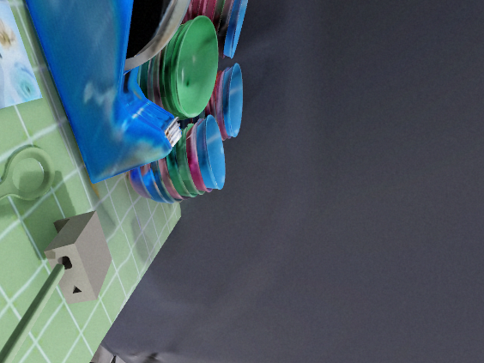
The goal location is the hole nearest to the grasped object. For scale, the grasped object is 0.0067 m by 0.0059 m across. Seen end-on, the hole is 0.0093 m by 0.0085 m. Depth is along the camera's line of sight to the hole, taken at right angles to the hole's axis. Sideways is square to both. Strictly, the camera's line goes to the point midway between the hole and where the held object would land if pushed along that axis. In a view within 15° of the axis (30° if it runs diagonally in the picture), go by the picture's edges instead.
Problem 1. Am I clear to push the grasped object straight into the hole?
Not yet. Twist the grasped object 23 deg counterclockwise, as seen from its tail end. Then guide it straight in.
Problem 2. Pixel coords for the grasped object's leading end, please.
(60, 267)
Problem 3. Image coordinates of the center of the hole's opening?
(64, 263)
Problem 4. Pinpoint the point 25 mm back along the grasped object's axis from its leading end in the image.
(47, 289)
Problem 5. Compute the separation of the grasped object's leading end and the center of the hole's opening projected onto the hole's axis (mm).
8
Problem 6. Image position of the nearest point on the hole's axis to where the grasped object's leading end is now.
(61, 268)
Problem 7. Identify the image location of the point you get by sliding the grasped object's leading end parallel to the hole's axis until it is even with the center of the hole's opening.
(64, 262)
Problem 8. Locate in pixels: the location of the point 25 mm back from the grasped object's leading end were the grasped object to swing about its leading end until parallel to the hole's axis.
(46, 289)
